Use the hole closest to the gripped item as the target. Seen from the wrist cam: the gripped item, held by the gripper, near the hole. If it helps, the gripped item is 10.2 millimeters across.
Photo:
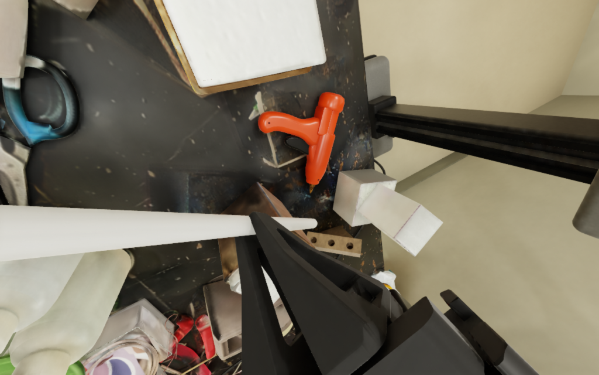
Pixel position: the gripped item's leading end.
(312, 223)
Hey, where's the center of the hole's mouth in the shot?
(331, 242)
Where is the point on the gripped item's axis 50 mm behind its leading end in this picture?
(296, 223)
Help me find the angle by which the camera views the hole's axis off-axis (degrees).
10°
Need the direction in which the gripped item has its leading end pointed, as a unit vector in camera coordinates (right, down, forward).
[0.34, 0.15, 0.93]
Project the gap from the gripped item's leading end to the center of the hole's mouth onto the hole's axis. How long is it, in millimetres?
Unclear when looking along the axis: about 120 to 158 mm. A look from the side would settle it.
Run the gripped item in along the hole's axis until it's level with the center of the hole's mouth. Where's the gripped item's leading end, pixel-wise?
(327, 243)
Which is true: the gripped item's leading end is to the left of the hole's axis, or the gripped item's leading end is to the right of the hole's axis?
Left
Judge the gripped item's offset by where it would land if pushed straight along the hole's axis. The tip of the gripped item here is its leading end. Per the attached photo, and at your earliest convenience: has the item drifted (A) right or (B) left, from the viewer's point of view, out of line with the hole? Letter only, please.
B
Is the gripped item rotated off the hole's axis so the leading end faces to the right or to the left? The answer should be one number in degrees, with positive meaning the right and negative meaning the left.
7
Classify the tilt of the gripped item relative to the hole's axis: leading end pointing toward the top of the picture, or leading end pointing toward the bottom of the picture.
Up
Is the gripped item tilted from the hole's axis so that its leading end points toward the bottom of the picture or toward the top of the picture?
Up
